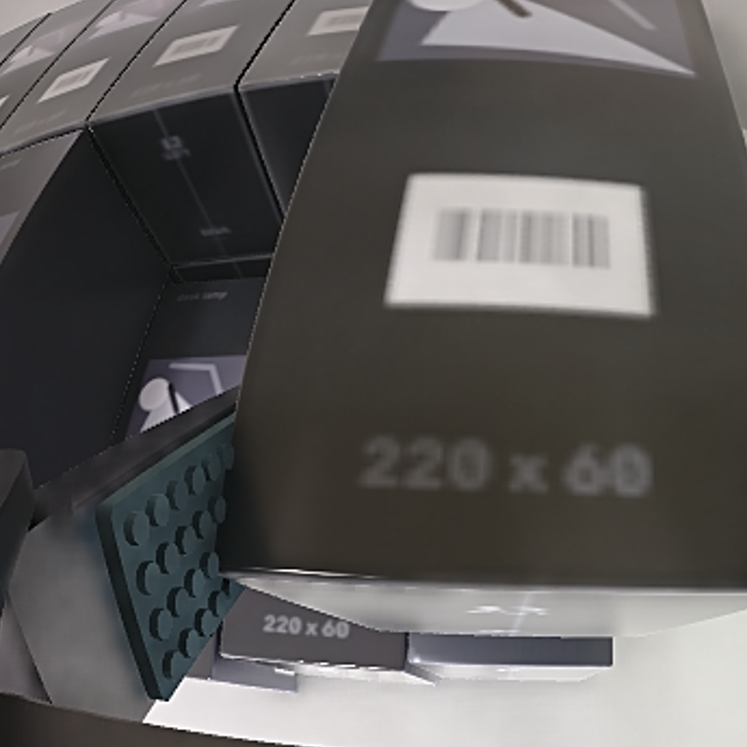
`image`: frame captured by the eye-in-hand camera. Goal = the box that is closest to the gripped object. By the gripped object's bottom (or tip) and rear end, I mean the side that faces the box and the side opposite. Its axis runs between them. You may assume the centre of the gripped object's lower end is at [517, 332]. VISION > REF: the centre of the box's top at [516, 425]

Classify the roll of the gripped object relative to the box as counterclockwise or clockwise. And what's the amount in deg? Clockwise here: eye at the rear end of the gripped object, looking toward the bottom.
0 degrees
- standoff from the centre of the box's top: 57.4 mm
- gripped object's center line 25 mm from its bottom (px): [520, 286]
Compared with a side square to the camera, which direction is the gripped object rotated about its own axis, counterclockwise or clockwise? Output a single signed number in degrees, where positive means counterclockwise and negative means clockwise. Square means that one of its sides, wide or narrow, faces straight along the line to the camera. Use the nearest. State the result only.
1
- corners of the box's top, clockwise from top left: [445, 249], [602, 254], [614, 668], [405, 663]
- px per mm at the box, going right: 2.5
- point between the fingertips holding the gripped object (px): [516, 428]
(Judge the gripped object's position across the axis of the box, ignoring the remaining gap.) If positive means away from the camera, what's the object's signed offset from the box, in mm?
+4.6 mm
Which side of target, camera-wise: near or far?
Far.
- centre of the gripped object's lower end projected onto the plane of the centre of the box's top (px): [515, 415]
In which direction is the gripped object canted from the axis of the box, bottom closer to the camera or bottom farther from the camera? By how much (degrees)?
4 degrees farther
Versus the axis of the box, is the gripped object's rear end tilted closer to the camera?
yes
